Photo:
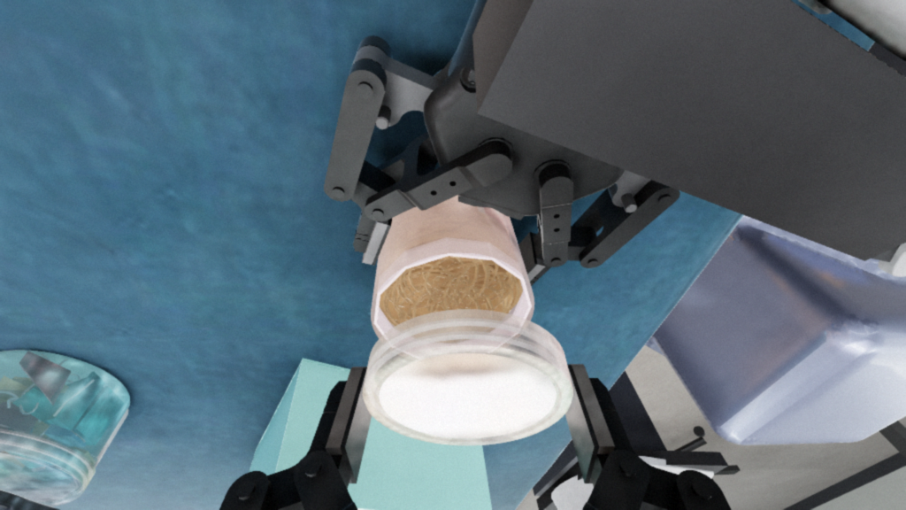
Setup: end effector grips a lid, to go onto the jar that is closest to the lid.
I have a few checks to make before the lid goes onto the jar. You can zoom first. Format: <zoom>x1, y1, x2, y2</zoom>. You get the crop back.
<zoom>330, 150, 670, 490</zoom>
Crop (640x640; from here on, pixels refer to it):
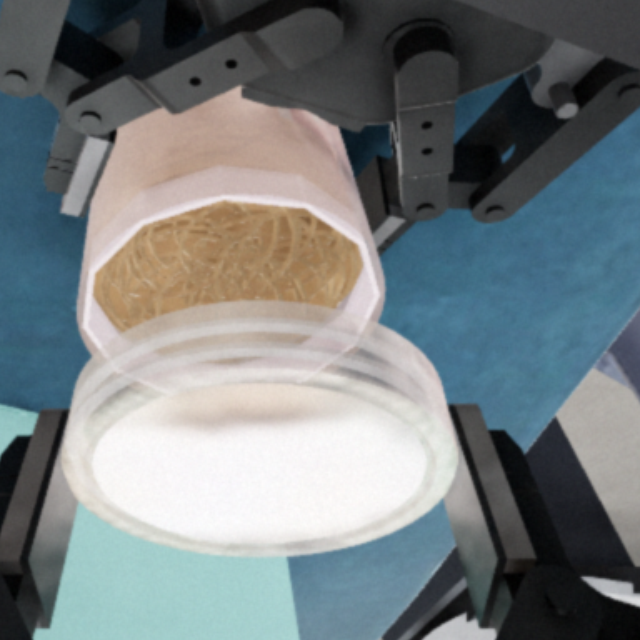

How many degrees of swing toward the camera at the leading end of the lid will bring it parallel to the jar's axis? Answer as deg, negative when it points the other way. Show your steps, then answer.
If it were straight, the lid would be seen about 57° from end-on
It's seen about 60° from end-on
Its rear end leans 60 - 57 = 3° away from the camera, so its leading end points toward the camera
=> -3

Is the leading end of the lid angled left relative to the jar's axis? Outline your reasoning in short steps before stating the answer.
Leading end at (257, 417)
10 mm back along its center line: (258, 459)
If it were straight, that would be at (262, 457)
The difference has a component of 5.0 px left
At about 4.6 px/mm, that's 5.0 / 4.6 = 1.1 mm
Its rear end leans asin(1.1 / 10) = 6° that way, so its leading end points right
=> no

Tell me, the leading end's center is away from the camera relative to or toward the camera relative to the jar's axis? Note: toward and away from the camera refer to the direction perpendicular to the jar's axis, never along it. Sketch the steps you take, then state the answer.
Leading end at (257, 417), jar at (228, 311)
Gap along the axis ≈ 28.0 mm
Pushed straight on, it lands at (243, 323)
Its miss has a component of 13.7 px away from the camera
Scale that way ≈ 2.58 px/mm
Offset = 13.7 / 2.58 = 5.3 mm
=> away
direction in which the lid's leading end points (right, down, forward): [0.01, -0.67, 0.74]
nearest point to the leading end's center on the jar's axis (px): (239, 406)
